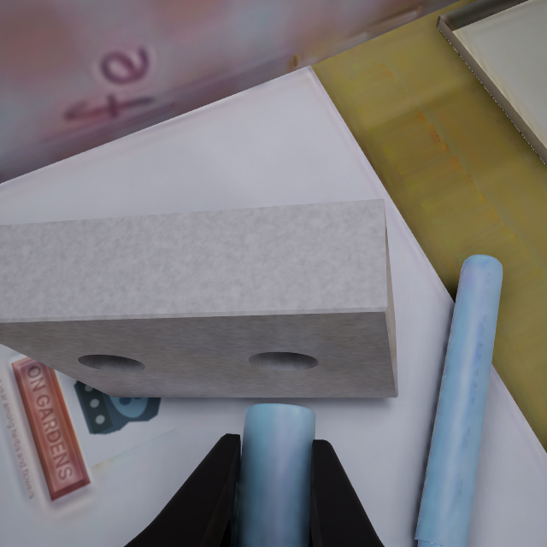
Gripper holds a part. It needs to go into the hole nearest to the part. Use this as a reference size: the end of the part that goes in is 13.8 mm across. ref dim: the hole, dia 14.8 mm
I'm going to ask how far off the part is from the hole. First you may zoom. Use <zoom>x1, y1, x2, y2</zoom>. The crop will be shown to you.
<zoom>120, 237, 430, 547</zoom>
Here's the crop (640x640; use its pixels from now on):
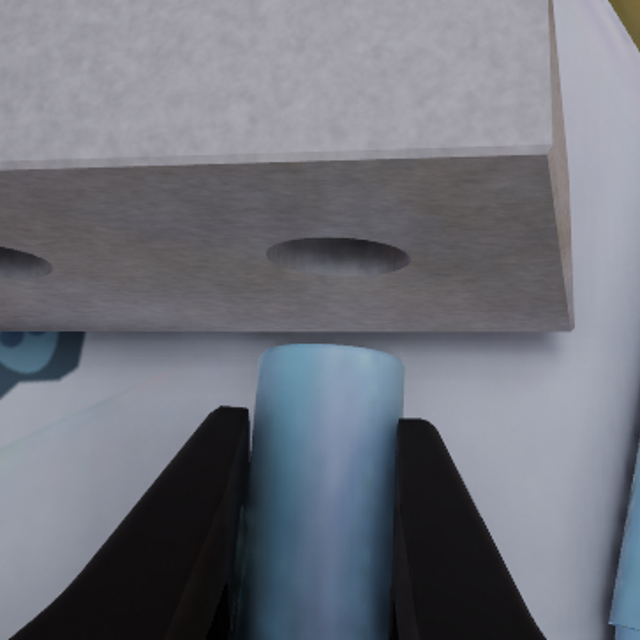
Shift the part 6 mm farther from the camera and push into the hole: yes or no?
Yes. It's already straight, so go ahead.
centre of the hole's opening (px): (338, 257)
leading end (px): (332, 357)
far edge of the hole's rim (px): (337, 276)
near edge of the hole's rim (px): (339, 237)
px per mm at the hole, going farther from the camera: 2.6
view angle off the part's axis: 80°
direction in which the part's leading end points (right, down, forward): [0.06, -0.92, 0.39]
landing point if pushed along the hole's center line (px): (337, 241)
